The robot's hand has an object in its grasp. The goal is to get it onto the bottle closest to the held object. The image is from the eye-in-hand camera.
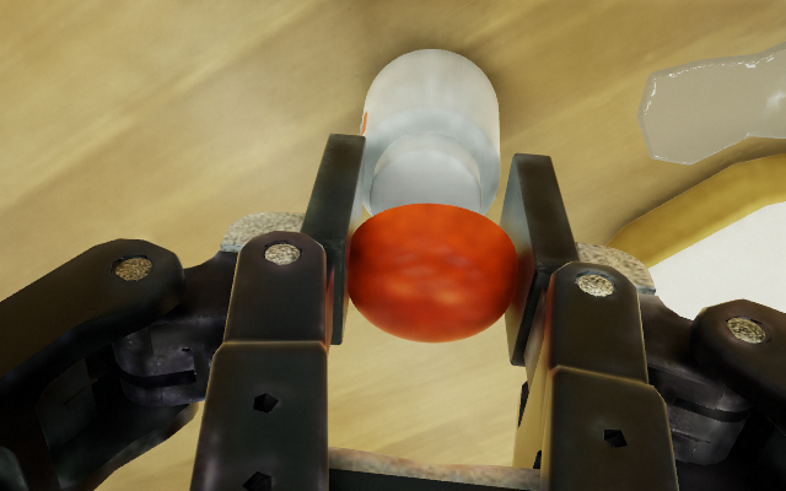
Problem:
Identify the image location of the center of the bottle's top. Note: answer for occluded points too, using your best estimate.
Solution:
(424, 203)
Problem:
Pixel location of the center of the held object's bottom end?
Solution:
(431, 259)
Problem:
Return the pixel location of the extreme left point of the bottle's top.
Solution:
(368, 200)
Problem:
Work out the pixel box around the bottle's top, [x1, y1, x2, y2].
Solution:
[368, 150, 481, 251]
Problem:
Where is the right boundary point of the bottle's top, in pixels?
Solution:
(482, 206)
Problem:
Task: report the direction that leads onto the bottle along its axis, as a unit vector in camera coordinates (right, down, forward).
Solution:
[0.07, -0.51, 0.86]
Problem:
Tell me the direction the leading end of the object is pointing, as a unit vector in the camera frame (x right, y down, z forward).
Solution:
[0.08, -0.77, 0.63]
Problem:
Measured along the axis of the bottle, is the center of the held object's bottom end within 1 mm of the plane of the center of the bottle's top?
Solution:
no
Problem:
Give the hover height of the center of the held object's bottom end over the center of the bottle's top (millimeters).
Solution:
17.2 mm
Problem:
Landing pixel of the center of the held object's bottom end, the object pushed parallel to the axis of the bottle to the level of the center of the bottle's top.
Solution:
(433, 213)
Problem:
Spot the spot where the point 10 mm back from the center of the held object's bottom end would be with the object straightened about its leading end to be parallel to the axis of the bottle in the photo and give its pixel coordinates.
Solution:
(429, 291)
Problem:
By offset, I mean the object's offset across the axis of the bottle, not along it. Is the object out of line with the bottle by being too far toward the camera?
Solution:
No
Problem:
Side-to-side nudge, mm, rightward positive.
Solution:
-1.7 mm
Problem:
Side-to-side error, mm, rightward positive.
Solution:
1.7 mm
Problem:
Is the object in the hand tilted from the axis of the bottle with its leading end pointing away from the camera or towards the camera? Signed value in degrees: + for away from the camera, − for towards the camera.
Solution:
-20
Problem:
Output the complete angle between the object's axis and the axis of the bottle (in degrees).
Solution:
20°
